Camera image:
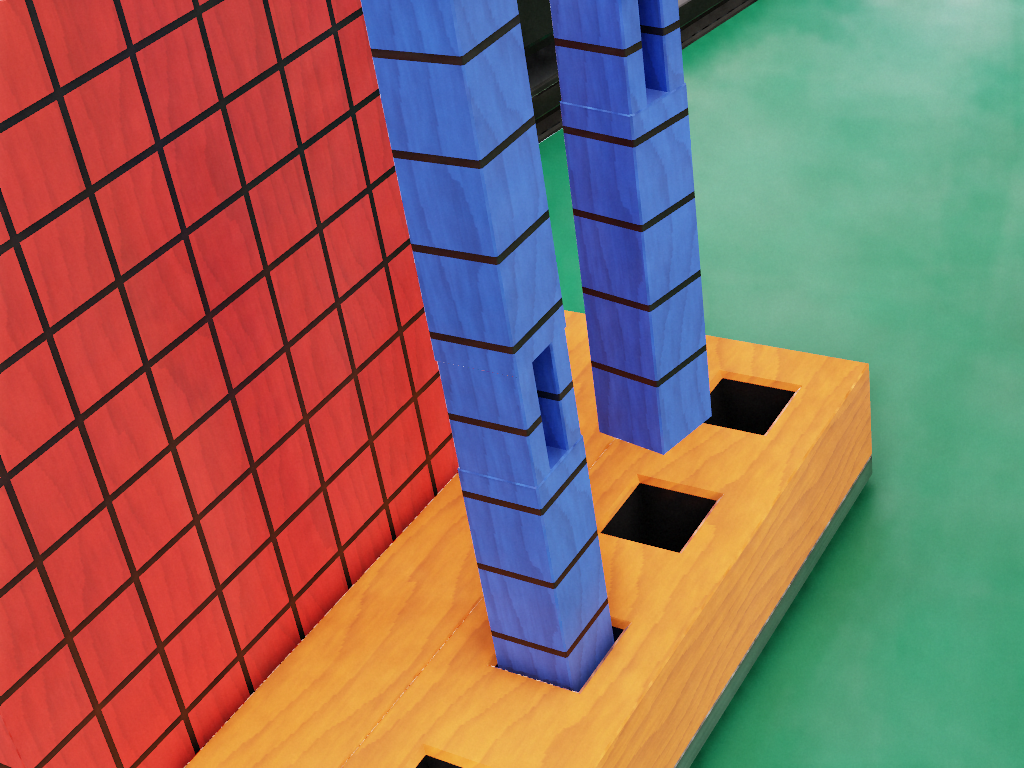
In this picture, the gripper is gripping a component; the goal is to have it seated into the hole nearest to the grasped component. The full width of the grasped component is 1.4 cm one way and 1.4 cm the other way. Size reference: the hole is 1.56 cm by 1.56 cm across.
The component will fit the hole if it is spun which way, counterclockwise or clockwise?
counterclockwise
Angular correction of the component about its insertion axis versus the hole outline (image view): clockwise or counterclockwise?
counterclockwise
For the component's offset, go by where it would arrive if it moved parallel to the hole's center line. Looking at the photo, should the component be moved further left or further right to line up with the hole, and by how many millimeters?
Further left, 1 mm
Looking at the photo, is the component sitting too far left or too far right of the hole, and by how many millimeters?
Too far right, 1 mm
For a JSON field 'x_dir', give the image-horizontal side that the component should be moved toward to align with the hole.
left
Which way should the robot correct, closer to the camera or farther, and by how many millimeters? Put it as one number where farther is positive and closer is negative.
-2 mm
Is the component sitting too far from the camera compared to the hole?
Yes
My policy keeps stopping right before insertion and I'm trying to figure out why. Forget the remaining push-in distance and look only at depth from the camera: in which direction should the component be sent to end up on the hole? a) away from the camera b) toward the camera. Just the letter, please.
b
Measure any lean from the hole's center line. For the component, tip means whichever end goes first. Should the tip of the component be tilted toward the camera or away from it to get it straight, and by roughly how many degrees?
Away from the camera, 2°
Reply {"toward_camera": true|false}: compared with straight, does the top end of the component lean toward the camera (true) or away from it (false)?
{"toward_camera": false}
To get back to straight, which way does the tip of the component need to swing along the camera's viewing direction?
Away from the camera
